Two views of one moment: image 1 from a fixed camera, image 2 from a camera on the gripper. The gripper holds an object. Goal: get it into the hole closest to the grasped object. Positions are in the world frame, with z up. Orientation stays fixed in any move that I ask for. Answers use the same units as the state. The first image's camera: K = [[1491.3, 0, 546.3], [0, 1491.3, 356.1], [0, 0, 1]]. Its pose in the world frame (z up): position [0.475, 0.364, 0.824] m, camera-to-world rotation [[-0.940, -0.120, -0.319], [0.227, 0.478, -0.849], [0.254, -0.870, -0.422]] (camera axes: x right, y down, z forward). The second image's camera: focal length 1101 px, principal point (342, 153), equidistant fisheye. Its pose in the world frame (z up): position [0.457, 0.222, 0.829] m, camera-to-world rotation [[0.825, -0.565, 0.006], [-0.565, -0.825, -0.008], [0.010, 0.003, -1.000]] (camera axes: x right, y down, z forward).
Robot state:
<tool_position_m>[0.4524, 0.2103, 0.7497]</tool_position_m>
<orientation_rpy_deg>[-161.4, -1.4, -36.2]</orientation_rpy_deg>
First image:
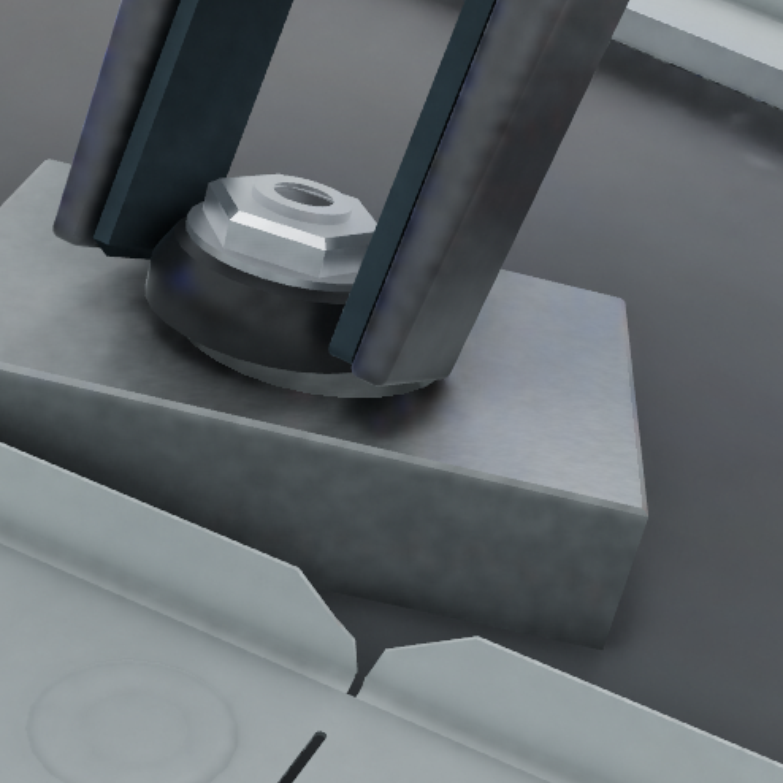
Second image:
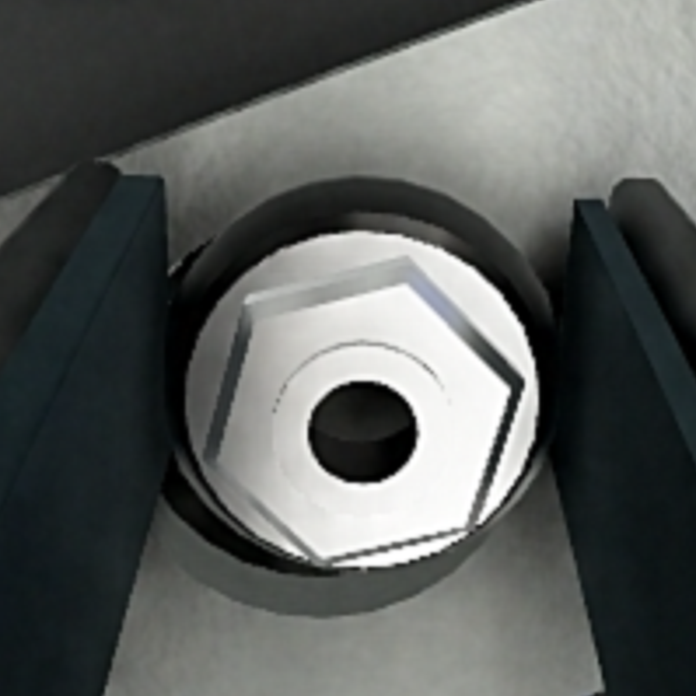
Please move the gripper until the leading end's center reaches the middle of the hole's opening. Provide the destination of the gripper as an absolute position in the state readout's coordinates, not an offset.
[0.4471, 0.2082, 0.7477]
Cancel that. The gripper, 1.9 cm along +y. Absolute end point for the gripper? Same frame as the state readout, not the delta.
[0.4524, 0.2293, 0.7497]
